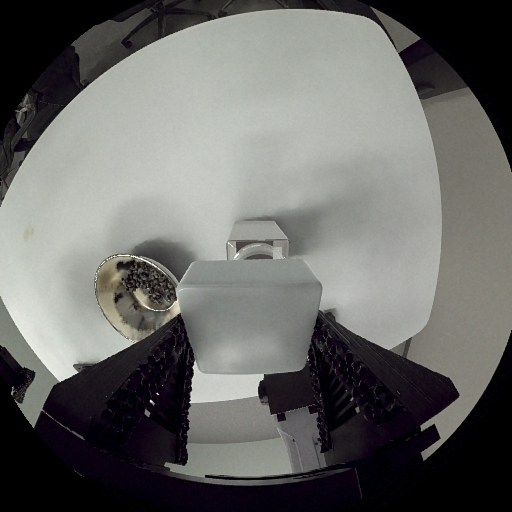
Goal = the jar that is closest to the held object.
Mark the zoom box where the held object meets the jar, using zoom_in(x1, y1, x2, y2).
zoom_in(170, 200, 350, 380)
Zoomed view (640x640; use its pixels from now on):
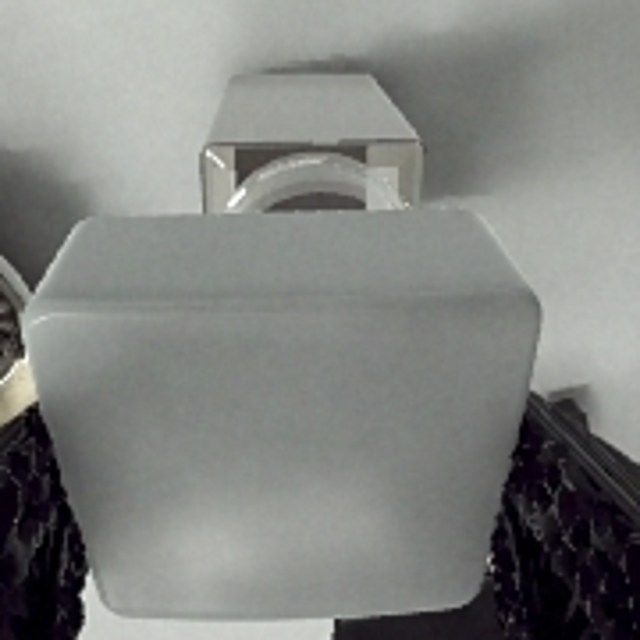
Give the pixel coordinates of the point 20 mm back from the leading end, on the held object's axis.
[286, 477]
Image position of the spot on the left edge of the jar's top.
[211, 291]
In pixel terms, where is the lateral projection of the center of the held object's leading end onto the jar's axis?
[342, 443]
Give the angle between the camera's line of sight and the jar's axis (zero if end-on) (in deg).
27°
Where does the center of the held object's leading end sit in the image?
[283, 387]
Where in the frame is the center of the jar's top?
[320, 282]
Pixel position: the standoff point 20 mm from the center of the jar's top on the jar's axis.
[326, 325]
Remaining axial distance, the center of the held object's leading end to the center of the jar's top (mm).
59 mm
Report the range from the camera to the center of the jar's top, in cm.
16.5 cm
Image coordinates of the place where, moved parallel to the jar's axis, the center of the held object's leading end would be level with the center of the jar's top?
[279, 238]
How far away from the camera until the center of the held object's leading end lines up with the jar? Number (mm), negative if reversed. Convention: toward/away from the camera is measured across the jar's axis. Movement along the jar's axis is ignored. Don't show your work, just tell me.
+13
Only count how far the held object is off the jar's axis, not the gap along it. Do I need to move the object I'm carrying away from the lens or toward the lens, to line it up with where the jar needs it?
I need to move it away from the lens.
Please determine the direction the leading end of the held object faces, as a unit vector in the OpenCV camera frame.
[-0.05, -0.37, 0.93]
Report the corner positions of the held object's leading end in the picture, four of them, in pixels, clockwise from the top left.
[66, 215], [491, 206], [448, 504], [125, 513]
